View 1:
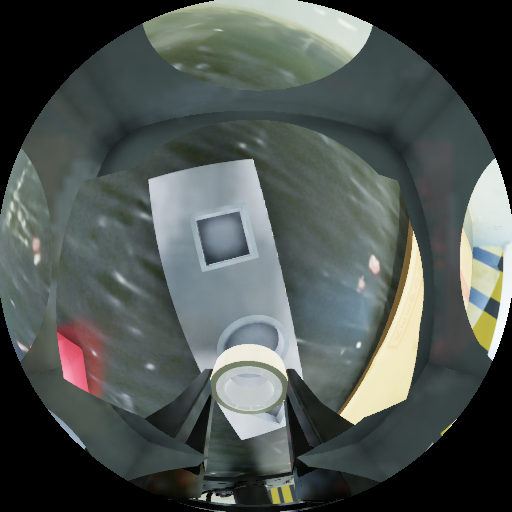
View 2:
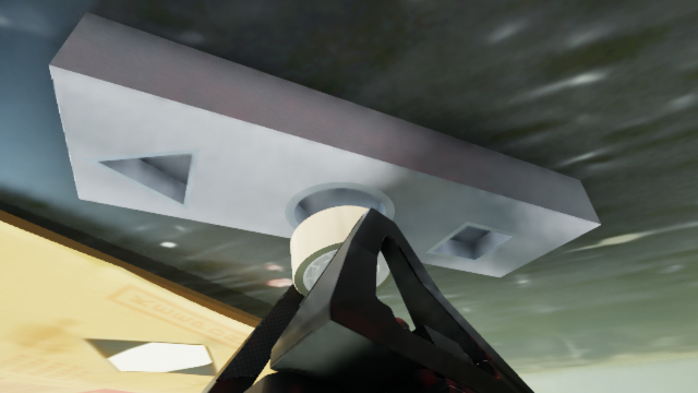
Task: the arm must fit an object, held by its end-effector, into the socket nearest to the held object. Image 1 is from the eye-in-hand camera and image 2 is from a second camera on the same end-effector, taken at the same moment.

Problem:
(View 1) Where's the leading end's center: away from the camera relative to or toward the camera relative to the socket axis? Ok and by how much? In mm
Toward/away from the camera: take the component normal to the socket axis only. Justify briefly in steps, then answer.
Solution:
View 1: leading end at (249, 372), socket at (254, 349)
View 2: leading end at (340, 240), socket at (340, 215)
Let g be the gap along the axis, d the offset away from view 1's camera, and s the offset to the right in view 1
s ≈ -9.2 mm
In view 1 it looks 12.2 mm out along the axis: 0.54 g + 0.84 d + 0.06 s = 12.2
In view 2 it looks 10.7 mm out along the axis: 0.84 g - 0.18 d + 0.5 s = 10.7
Solving: g = 18.9 mm, d = 3.1 mm
Final answer: away, 3.1 mm

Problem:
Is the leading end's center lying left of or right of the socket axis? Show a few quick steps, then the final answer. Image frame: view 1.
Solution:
Leading end at (249, 372), socket at (254, 349)
Gap along the axis ≈ 18.8 mm
Pushed straight in, it lands at (243, 357)
Its miss has a component of 13.3 px left
Scale that way ≈ 1.45 px/mm
Offset = 13.3 / 1.45 = 9.2 mm
Final answer: left

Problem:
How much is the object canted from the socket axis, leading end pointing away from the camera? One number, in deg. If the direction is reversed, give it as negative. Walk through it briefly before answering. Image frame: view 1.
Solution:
Leading end at (249, 372)
10 mm back along its center line: (249, 382)
If it were straight, that would be at (253, 382)
The difference has a component of 1.0 px toward the camera
At about 1.27 px/mm, that's 1.0 / 1.27 = 0.8 mm
Its tail end leans asin(0.8 / 10) = 5° that way, so its leading end points away from the camera
Final answer: 5
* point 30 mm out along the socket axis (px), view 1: (267, 374)
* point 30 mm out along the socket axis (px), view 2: (340, 274)
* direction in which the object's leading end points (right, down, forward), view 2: [-0.17, -0.69, 0.70]
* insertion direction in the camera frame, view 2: [-0.03, -0.82, 0.58]
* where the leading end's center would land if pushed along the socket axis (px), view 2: (340, 203)

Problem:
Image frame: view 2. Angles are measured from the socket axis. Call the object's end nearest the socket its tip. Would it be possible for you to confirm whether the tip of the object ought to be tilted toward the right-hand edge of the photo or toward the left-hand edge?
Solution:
It ought to be tilted toward the right-hand edge.
